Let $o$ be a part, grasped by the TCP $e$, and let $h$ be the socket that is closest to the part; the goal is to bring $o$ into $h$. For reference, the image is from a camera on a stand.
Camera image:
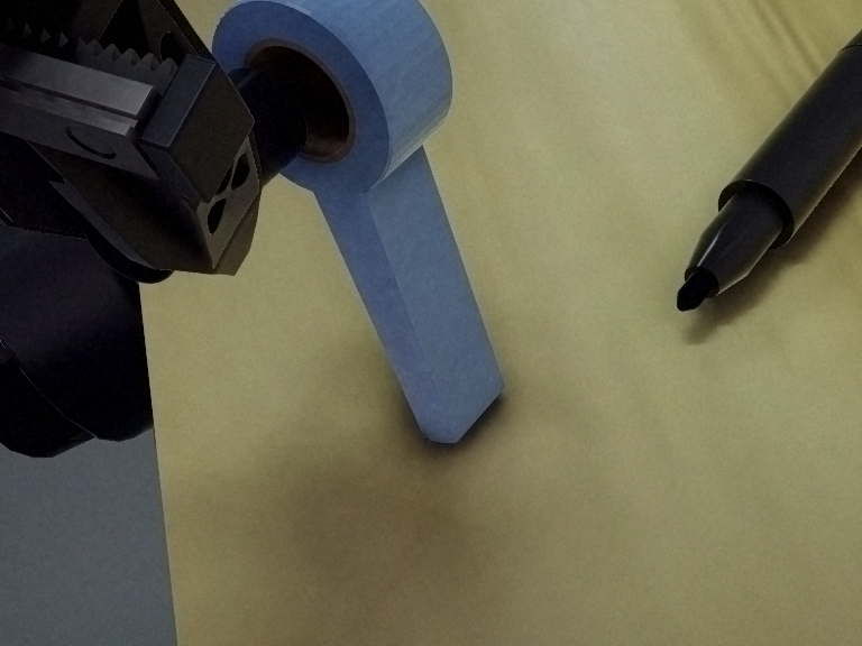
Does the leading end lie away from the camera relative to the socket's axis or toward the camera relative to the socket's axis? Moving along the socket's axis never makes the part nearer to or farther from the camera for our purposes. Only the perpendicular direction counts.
away
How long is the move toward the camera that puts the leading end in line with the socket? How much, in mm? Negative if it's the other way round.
6.0
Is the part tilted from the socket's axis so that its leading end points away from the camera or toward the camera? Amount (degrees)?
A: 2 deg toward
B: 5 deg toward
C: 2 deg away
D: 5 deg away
D
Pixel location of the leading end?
(264, 113)
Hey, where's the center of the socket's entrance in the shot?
(298, 102)
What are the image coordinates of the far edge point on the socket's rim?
(268, 125)
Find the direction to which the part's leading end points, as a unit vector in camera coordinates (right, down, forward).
[0.50, -0.58, 0.64]
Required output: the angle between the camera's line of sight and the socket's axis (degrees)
52 deg
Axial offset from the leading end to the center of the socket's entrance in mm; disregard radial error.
2.6 mm
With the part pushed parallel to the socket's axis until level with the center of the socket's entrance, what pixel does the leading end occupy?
(273, 106)
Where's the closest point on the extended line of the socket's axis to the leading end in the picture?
(288, 110)
